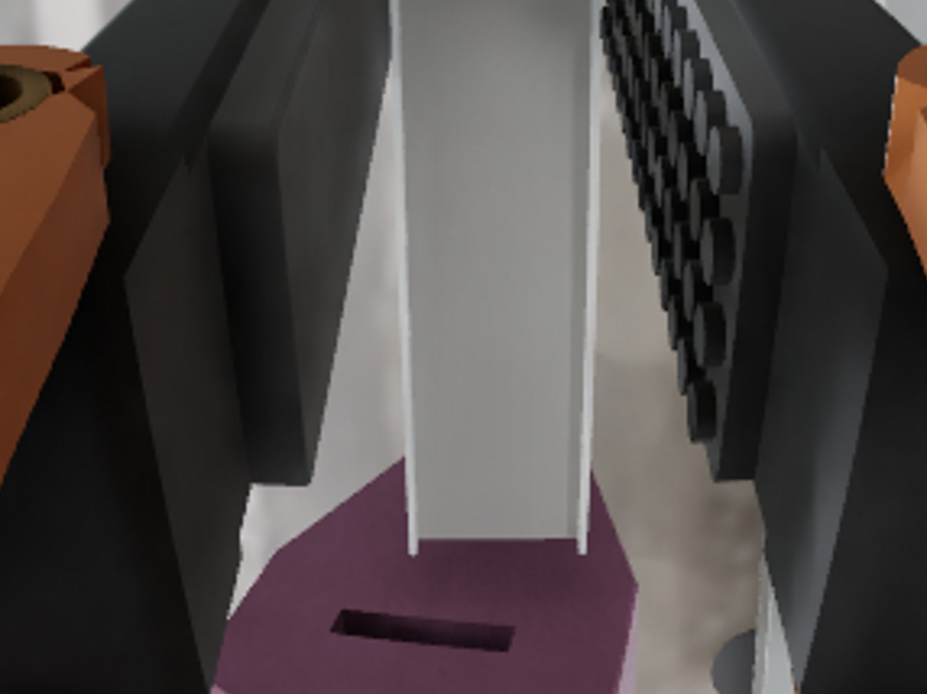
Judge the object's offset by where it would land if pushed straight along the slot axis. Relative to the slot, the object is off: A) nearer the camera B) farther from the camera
B
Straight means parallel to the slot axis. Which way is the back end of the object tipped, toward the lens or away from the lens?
Toward the lens
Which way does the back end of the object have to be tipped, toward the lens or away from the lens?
Away from the lens
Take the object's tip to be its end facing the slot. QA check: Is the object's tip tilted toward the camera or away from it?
The tip is tilted 6° away from the camera.
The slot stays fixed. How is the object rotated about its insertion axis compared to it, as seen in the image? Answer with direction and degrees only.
counterclockwise 12 degrees
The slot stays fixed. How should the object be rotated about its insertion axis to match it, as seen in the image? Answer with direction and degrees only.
clockwise 12 degrees
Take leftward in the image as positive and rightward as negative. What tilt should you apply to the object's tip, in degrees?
-2°
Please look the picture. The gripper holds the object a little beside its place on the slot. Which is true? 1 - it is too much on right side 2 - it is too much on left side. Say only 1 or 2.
1
